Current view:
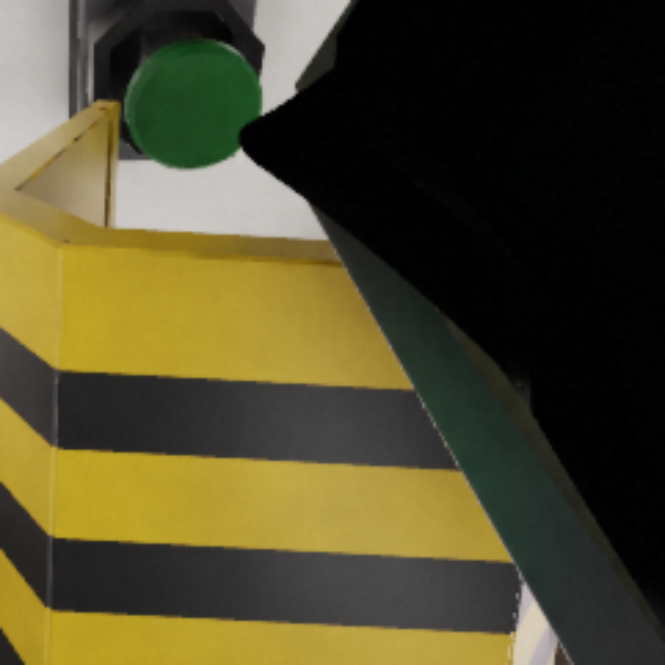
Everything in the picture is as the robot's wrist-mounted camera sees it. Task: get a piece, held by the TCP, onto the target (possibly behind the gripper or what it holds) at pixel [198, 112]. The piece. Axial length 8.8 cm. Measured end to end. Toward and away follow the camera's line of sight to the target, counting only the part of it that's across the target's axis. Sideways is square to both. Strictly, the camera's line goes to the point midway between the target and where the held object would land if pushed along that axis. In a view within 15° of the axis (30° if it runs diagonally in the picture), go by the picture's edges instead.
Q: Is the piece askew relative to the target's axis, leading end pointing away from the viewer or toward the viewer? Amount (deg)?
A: Away, 23°
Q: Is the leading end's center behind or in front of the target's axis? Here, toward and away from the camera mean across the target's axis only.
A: Behind
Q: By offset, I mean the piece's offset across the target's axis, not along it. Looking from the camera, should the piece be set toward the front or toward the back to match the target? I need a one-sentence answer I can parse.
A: It should be set toward the front.
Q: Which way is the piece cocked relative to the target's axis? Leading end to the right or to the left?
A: Right
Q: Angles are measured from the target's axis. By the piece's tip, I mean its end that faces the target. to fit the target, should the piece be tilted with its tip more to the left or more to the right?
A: left
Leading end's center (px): [228, 223]
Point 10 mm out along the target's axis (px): [209, 133]
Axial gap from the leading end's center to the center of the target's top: 18 mm
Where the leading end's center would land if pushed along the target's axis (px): [207, 179]
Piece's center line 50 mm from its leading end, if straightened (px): [324, 426]
